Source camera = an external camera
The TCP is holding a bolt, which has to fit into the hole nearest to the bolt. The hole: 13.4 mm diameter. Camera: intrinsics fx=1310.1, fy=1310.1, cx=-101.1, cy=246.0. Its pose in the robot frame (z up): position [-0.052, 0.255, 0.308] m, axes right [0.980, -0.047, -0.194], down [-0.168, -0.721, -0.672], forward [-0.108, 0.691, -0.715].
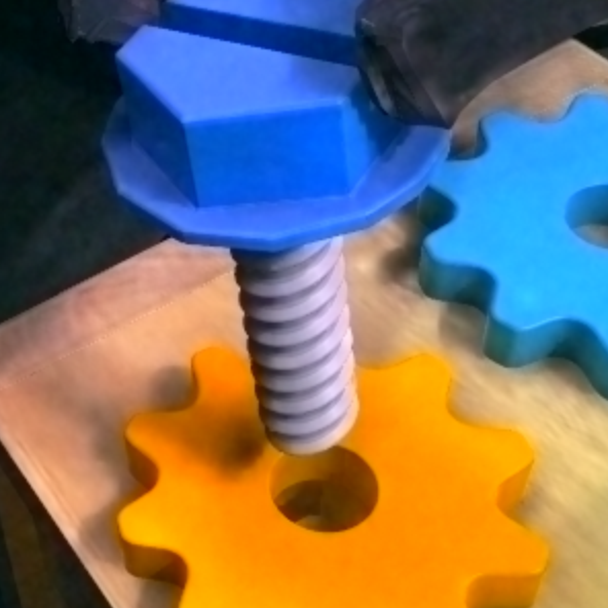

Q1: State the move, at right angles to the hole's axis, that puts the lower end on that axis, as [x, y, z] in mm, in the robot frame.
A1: [2.0, -1.3, 0.0]
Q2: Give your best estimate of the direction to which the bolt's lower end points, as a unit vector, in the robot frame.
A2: [0.09, -0.08, -0.99]
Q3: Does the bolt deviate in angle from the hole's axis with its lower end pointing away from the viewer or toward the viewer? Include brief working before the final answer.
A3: Lower end at x=307, y=425
50 mm back along its center line: x=264, y=113
If it were straight, that would be at x=322, y=129
The difference has a component of 16.7 px away from the viewer
At about 6.93 px/mm, that's 16.7 / 6.93 = 2.4 mm
Its top leans asin(2.4 / 50) = 3° that way, so its lower end points toward the viewer
Answer: toward
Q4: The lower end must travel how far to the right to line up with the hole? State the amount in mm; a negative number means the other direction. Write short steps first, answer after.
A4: Lower end at x=307, y=425, hole at x=322, y=486
Gap along the axis ≈ 12.4 mm
Pushed straight in, it lands at x=304, y=479
Its miss has a component of 18.4 px to the left
Scale that way ≈ 8.06 px/mm
Offset = 18.4 / 8.06 = 2.3 mm
Answer: +2.3
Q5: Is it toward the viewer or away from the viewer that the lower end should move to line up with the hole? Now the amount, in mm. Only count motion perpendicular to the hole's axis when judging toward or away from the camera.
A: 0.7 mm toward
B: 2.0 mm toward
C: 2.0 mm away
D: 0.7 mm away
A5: A
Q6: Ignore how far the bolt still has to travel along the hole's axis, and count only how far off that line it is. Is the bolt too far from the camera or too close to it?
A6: Too far from the camera, by 0.7 mm.
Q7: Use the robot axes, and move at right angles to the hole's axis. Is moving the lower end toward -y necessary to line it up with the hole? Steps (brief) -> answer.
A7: Move to the right ≈ 2.3 mm, along [0.95, -0.30, 0.00]
Move away from the viewer ≈ -0.7 mm, along [0.30, 0.95, 0.00]
y: 2.3 × -0.3 + -0.7 × 0.95 = -1.4 mm
Answer: yes
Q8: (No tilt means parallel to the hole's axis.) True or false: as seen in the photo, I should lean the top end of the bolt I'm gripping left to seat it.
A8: False
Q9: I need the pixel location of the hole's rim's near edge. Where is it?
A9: x=320, y=531
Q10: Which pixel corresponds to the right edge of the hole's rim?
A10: x=378, y=492
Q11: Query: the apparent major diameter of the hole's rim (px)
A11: 109 px
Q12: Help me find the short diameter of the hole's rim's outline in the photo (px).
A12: 88 px
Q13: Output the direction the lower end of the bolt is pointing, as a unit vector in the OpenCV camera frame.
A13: [0.29, 0.71, 0.64]
